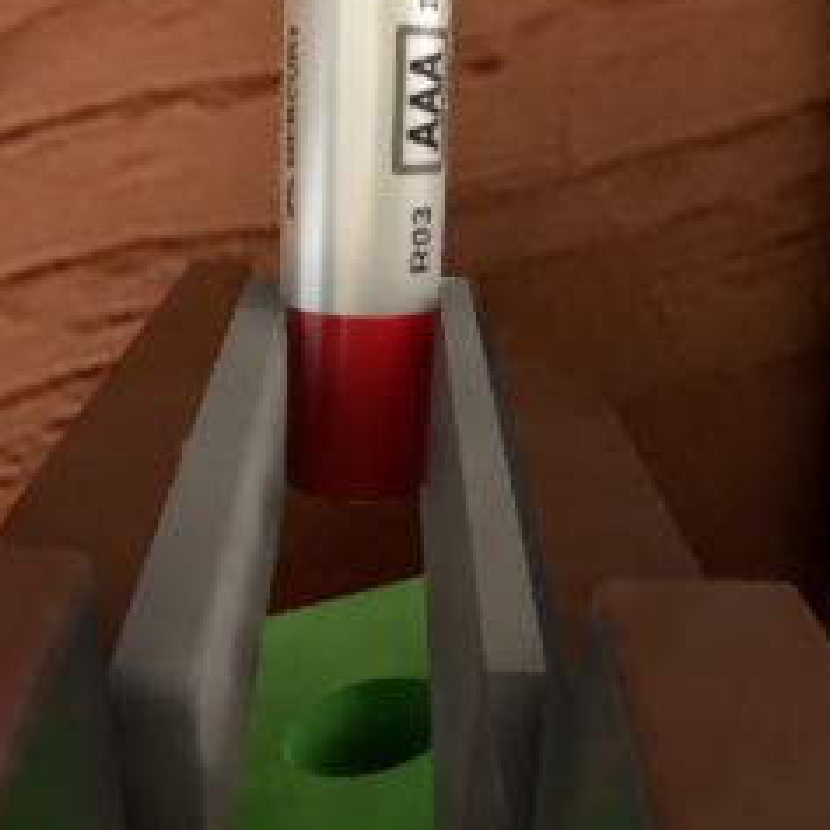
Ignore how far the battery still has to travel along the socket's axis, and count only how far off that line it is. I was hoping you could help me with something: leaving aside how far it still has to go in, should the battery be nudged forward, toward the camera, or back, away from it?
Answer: forward
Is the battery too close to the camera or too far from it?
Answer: Too far
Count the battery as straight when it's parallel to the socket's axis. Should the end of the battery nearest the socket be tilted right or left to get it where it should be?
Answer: right
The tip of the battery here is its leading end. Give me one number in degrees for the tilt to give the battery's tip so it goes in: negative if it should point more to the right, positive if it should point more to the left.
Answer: -15.2°
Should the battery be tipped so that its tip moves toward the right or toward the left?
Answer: Its tip should move toward the right.
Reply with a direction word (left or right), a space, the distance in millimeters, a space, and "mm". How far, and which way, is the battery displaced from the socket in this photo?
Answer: right 3 mm
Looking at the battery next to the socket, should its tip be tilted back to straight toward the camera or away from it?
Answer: Its tip should be tilted back toward the camera.
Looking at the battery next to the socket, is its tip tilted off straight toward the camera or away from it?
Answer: Its tip is tilted off away from the camera.
